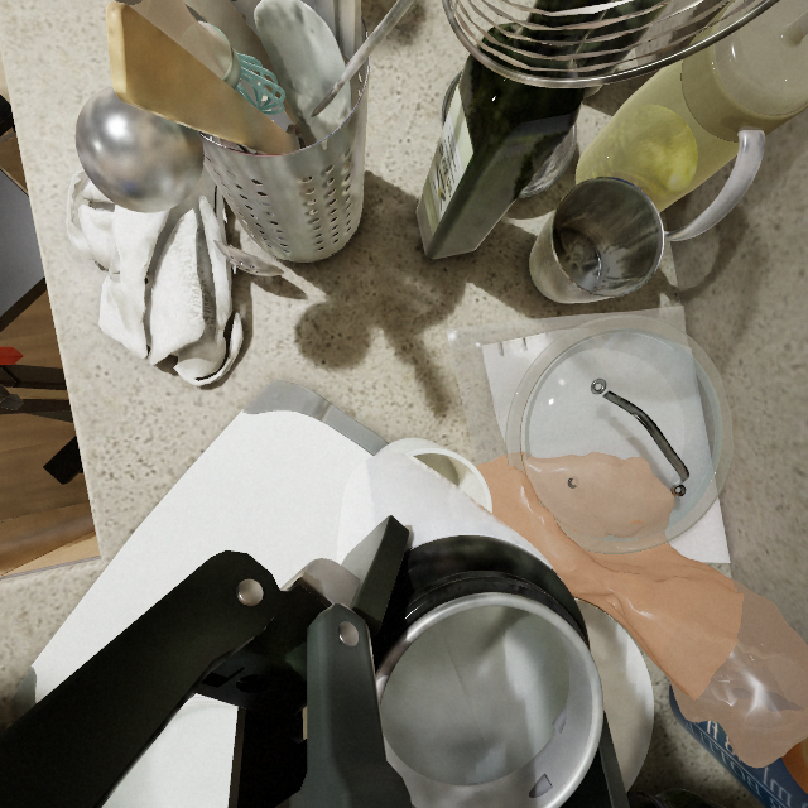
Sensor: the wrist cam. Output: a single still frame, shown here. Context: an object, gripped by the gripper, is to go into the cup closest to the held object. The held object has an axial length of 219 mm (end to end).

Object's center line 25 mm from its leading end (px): (395, 508)
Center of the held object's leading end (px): (392, 500)
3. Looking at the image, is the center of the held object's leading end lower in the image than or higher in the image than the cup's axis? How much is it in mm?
9.8 mm higher
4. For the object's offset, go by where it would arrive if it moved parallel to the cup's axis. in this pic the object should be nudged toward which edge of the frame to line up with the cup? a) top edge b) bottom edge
b
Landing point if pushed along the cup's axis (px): (391, 499)
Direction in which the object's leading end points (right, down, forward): [-0.13, 0.00, 0.99]
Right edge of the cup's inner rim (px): (487, 510)
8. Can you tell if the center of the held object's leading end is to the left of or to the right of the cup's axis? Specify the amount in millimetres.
28.6 mm left
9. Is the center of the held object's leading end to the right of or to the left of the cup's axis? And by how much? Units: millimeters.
28.6 mm left
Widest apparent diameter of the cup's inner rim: 119 px
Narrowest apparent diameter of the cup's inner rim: 114 px
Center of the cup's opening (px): (430, 512)
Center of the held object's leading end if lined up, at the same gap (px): (431, 513)
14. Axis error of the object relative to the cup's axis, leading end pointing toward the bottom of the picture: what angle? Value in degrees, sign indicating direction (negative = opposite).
-0.3
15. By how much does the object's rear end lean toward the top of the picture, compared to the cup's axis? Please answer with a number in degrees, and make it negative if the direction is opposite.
-0.3
